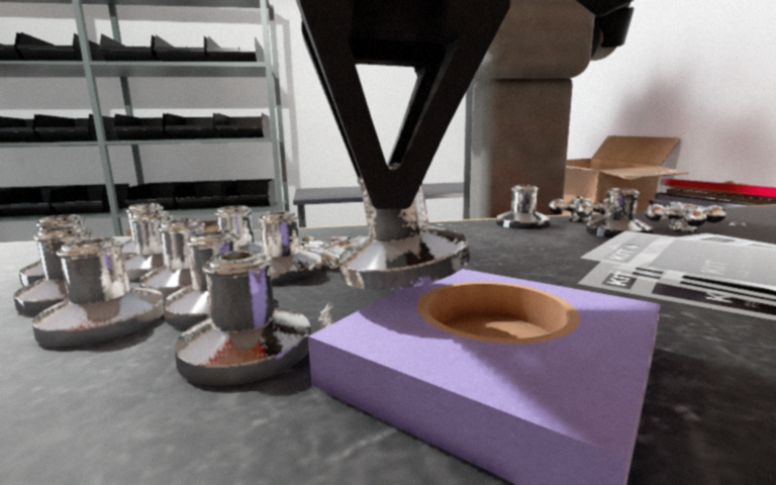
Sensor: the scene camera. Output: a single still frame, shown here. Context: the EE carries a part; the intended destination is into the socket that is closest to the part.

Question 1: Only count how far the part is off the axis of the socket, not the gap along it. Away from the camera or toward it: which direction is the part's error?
Away from the camera.
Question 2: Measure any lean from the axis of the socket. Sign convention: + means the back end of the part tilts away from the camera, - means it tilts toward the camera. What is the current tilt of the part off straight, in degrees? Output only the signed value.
-3.0
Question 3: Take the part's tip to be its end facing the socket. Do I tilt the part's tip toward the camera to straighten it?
Yes.
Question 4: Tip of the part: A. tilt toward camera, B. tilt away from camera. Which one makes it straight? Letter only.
A
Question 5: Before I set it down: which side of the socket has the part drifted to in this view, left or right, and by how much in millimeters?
Left, 38.3 millimeters
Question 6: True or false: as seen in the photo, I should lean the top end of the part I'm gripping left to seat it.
False
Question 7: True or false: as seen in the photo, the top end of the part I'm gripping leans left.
True
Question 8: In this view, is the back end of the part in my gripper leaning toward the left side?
Yes
